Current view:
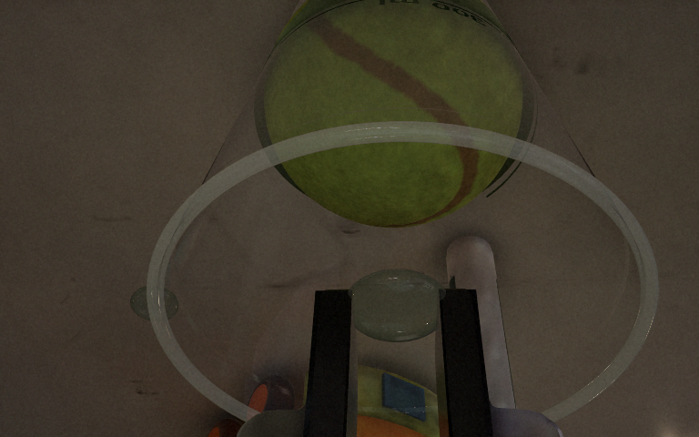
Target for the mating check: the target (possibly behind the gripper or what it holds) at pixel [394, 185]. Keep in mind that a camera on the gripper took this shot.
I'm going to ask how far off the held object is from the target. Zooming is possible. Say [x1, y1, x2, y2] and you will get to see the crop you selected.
[230, 110, 490, 370]
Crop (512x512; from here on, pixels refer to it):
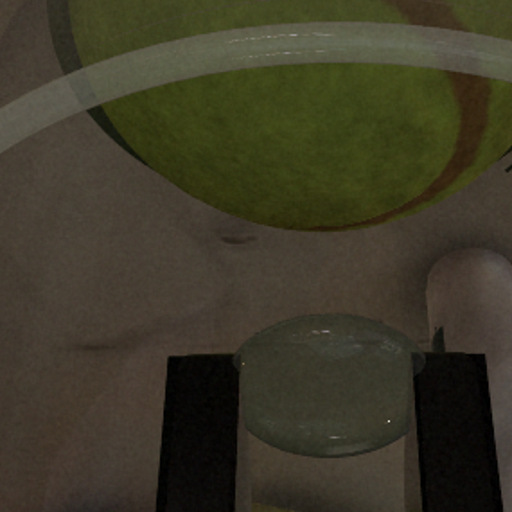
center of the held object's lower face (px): (328, 362)
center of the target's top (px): (325, 149)
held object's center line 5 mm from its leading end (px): (329, 403)
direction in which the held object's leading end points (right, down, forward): [0.02, -0.76, 0.65]
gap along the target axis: 30 mm
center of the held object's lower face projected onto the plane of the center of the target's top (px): (322, 159)
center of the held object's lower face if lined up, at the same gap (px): (331, 352)

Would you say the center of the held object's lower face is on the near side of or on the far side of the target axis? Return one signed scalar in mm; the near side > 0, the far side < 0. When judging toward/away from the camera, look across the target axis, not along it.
-2

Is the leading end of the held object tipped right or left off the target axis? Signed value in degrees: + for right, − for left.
0.6

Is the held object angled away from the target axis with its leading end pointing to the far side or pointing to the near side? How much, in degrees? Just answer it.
near side, 5.0°

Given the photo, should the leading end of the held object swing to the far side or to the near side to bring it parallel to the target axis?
far side
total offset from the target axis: 2 mm
